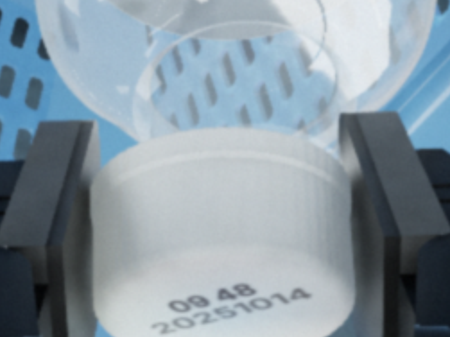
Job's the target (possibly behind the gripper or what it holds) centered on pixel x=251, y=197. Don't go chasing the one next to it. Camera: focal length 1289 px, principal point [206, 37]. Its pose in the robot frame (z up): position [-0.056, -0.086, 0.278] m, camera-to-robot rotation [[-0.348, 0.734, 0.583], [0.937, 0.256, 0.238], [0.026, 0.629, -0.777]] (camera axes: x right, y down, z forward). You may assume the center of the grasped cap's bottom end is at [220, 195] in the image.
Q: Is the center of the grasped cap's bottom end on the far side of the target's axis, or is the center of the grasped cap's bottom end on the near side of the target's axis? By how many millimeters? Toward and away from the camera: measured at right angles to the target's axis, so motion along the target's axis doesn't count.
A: 7 mm to the near side
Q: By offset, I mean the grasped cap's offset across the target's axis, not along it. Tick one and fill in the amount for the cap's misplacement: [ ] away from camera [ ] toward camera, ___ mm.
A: Toward camera, 7 mm
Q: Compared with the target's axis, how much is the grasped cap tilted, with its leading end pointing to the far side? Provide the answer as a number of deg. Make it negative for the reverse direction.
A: -15
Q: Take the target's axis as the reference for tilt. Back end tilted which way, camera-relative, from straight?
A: Away from the camera.
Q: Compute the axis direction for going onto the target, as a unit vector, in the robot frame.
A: [0.00, 0.00, -1.00]
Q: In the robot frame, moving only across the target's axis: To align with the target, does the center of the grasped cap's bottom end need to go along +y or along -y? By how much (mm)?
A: 6 mm +y
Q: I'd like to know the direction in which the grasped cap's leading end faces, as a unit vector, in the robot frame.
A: [-0.24, -0.09, -0.97]
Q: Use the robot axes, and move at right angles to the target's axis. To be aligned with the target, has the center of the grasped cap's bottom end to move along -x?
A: no
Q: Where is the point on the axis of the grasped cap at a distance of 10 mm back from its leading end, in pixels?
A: [223, 273]
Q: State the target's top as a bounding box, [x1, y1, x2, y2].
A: [150, 123, 351, 264]
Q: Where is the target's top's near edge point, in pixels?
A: [247, 122]
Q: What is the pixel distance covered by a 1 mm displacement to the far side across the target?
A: 5.7
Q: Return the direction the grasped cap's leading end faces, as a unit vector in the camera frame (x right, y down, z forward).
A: [-0.03, -0.81, 0.59]
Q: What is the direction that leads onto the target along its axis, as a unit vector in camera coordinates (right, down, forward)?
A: [-0.03, -0.63, 0.78]
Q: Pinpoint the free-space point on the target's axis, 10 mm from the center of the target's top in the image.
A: [255, 259]
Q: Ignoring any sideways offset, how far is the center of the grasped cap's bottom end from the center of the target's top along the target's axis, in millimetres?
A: 6 mm
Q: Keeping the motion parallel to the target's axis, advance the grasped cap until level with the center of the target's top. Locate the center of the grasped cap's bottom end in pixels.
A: [218, 161]
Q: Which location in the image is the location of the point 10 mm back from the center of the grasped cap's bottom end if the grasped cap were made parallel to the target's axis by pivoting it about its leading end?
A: [223, 261]
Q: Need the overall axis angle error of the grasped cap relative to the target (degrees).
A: 15
